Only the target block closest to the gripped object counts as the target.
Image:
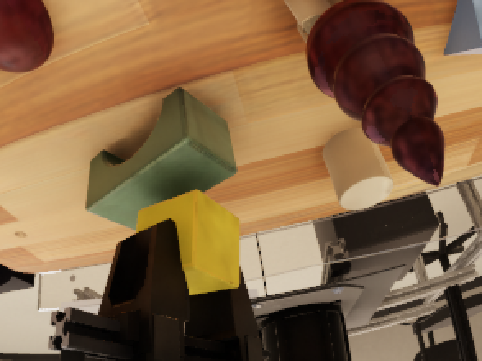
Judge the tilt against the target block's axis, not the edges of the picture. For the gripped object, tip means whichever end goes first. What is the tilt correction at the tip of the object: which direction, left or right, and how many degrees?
Left, 7°

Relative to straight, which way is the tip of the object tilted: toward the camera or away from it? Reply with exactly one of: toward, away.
toward

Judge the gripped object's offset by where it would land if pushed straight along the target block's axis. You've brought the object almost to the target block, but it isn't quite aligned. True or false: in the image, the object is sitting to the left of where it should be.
False

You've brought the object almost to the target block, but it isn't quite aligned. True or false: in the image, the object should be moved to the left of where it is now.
True

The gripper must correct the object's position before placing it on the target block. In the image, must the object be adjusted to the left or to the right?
To the left

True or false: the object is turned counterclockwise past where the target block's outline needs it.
False

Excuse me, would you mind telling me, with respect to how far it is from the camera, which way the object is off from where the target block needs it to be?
Too far from the camera
